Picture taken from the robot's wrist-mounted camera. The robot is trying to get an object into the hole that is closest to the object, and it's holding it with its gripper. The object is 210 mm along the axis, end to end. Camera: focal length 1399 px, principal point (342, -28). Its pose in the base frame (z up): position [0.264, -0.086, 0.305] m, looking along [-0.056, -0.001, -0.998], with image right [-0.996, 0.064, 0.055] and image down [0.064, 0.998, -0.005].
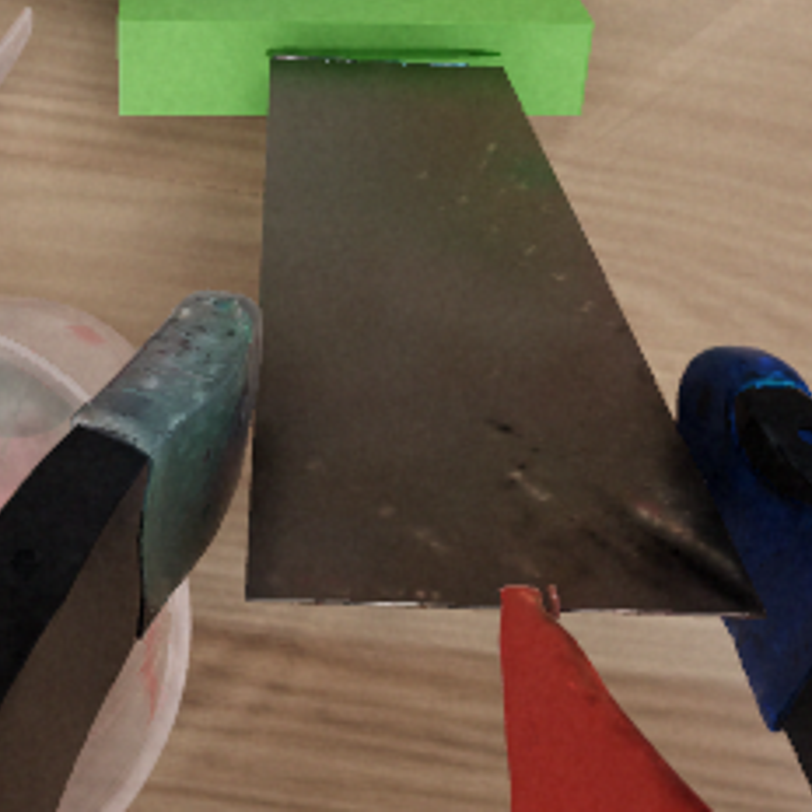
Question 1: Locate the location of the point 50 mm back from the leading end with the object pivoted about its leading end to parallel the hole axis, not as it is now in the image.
(428, 207)
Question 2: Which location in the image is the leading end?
(386, 61)
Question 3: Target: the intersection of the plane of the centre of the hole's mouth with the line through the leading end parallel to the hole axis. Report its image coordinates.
(384, 54)
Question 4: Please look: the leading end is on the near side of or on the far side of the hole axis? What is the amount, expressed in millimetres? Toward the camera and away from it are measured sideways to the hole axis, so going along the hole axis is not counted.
0 mm
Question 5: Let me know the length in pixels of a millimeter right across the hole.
5.3
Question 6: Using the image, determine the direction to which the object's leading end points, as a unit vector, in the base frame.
[-0.01, -0.24, -0.97]
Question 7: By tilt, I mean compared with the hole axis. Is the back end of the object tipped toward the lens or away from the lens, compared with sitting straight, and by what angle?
Toward the lens, 10°
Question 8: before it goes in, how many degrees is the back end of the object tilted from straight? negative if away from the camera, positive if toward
+10°
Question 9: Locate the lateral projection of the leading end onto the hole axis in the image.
(386, 59)
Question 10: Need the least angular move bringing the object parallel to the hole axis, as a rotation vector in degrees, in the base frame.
[-10, -2, 1]
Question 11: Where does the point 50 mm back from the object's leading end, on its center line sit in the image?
(416, 158)
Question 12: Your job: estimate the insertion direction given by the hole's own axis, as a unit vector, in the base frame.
[0.02, -0.40, -0.92]
